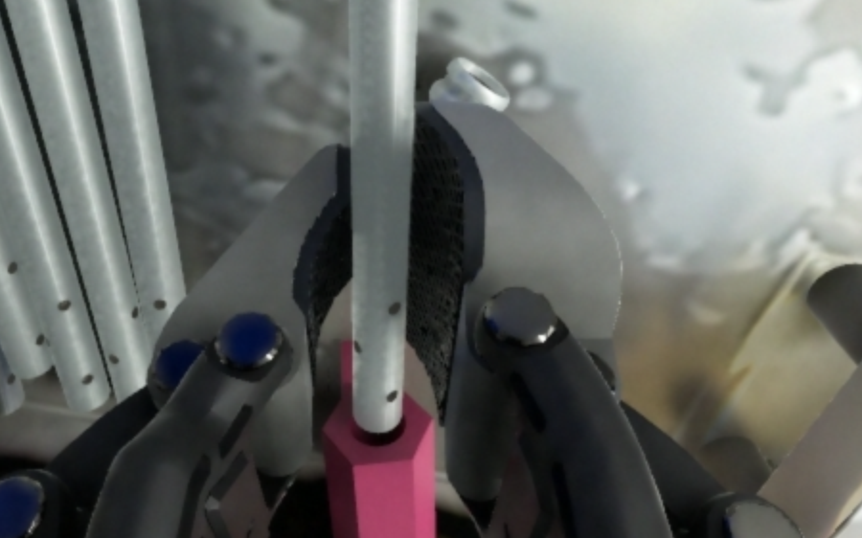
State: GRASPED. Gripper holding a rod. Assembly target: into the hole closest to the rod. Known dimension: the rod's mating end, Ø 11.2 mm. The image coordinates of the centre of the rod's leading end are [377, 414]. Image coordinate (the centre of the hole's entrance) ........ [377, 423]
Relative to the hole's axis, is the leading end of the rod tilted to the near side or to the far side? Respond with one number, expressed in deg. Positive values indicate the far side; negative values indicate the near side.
+2
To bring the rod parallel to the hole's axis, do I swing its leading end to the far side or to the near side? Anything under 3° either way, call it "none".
none
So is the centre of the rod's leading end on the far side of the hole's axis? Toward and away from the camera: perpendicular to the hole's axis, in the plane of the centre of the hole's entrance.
yes
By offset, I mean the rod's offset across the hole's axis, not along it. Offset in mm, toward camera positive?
-2 mm
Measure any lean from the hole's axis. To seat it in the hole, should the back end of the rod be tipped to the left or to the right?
left
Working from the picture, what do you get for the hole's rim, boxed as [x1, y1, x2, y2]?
[348, 401, 406, 446]
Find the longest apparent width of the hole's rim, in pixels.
58 px
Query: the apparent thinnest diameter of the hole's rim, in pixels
44 px
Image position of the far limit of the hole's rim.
[376, 401]
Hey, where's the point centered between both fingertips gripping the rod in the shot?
[380, 153]
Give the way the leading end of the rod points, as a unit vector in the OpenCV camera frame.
[0.01, 0.87, 0.49]
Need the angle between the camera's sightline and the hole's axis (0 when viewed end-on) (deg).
43°
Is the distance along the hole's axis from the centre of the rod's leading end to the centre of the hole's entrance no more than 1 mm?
yes
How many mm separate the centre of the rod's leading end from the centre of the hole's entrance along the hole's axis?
1 mm
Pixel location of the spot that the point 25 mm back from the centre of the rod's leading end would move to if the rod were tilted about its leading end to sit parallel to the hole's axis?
[371, 328]
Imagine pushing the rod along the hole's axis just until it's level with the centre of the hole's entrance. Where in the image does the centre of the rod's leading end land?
[377, 416]
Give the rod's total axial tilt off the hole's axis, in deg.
4°
